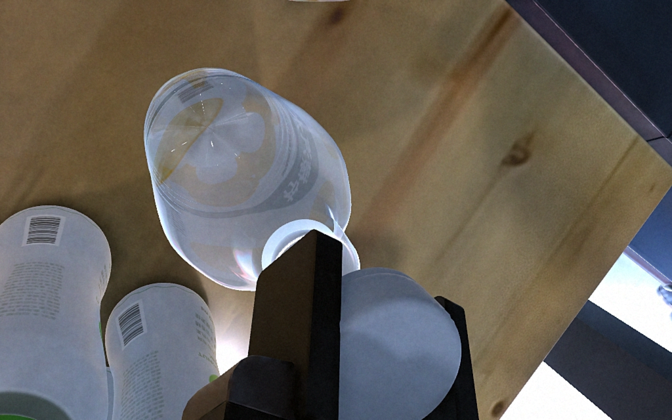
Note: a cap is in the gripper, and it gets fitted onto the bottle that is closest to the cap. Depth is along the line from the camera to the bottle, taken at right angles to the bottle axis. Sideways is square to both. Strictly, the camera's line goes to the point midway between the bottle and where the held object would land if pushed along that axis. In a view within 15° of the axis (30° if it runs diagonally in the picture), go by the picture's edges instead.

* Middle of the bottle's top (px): (314, 275)
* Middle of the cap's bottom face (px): (365, 333)
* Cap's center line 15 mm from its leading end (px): (395, 371)
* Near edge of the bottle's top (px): (287, 239)
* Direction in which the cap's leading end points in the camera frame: [-0.33, -0.29, 0.90]
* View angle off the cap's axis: 36°
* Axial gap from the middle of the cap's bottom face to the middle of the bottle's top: 0.0290 m
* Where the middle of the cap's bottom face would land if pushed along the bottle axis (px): (323, 276)
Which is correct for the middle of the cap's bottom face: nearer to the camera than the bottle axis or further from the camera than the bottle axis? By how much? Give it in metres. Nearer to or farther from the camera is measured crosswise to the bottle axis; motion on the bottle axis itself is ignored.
Further, 0.0017 m
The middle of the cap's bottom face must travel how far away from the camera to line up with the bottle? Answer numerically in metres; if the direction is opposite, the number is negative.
-0.0017
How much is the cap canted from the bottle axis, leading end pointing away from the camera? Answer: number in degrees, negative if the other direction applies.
1
